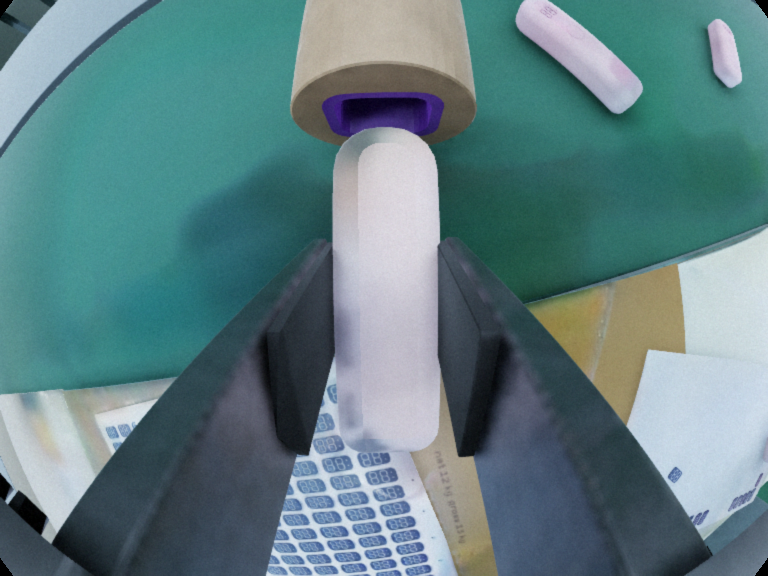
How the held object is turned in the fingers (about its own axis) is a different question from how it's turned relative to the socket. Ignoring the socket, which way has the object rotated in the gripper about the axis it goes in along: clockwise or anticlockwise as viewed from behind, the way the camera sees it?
clockwise
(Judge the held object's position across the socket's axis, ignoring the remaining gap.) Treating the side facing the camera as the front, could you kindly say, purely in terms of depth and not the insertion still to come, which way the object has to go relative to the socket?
Toward the back
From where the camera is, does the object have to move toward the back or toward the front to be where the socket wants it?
back
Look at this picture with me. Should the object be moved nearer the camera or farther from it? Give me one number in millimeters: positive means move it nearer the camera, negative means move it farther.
-2.8 mm
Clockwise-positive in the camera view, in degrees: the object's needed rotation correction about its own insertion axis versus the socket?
-4.1°
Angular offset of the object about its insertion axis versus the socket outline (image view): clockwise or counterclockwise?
clockwise
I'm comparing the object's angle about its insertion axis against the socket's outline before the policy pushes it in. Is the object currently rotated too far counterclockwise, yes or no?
No.
